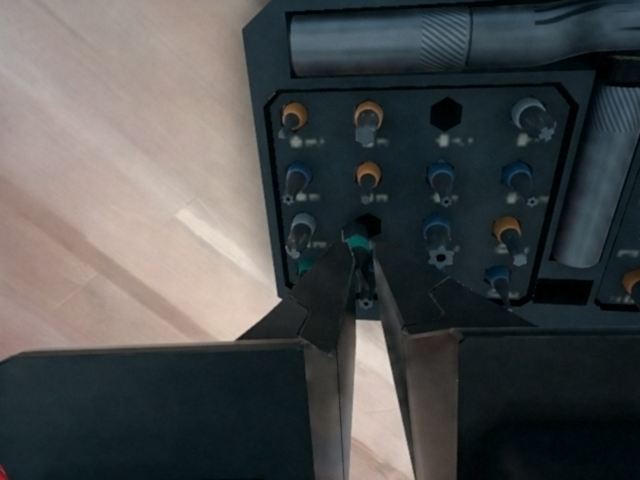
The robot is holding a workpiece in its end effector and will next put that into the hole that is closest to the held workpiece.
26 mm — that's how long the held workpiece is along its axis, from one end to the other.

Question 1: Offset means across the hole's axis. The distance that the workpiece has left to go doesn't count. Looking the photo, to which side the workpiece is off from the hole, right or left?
Left
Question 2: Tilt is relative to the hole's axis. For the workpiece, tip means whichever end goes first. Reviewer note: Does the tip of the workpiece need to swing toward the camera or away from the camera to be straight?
The tip needs to swing 7° toward the camera.
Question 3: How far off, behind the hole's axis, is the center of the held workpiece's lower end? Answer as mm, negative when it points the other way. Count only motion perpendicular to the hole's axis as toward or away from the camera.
1.5
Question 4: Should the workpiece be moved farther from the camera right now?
No
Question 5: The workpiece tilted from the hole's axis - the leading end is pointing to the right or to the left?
Left
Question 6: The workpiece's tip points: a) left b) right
a
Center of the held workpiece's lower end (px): [353, 231]
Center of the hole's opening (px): [368, 226]
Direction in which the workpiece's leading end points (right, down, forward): [-0.01, -0.43, 0.90]
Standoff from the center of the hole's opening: 1.3 mm
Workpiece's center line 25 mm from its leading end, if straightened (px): [345, 287]
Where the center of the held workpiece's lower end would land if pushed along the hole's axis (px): [354, 229]
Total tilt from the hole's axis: 11°
